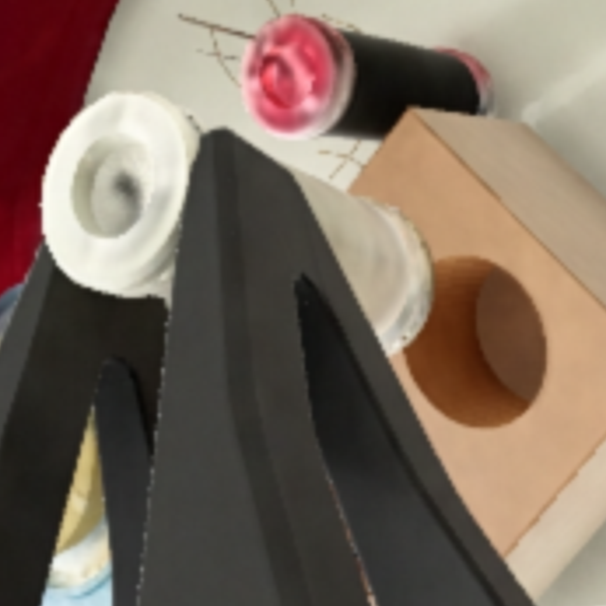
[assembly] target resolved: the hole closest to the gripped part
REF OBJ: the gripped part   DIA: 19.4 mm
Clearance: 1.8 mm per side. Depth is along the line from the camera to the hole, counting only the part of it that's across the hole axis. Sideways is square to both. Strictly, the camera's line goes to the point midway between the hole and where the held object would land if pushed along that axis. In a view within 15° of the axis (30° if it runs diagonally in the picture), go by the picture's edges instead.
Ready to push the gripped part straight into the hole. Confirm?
Not yet. Tilt the gripped part's tail end 10.4° toward the bottom of the picture and 5.6° further from the camera, pivoting on its leading end. Shift the gripped part 9 mm toward the bottom of the picture. Then push it straight in.

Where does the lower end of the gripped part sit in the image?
(369, 279)

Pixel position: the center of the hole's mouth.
(470, 339)

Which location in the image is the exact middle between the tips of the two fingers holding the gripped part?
(171, 189)

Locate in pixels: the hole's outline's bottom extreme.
(488, 429)

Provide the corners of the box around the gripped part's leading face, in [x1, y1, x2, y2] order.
[304, 203, 437, 360]

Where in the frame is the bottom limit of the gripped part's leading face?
(376, 359)

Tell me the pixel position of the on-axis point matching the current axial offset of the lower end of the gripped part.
(383, 354)

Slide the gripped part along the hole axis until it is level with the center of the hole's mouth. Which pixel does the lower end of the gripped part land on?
(455, 272)
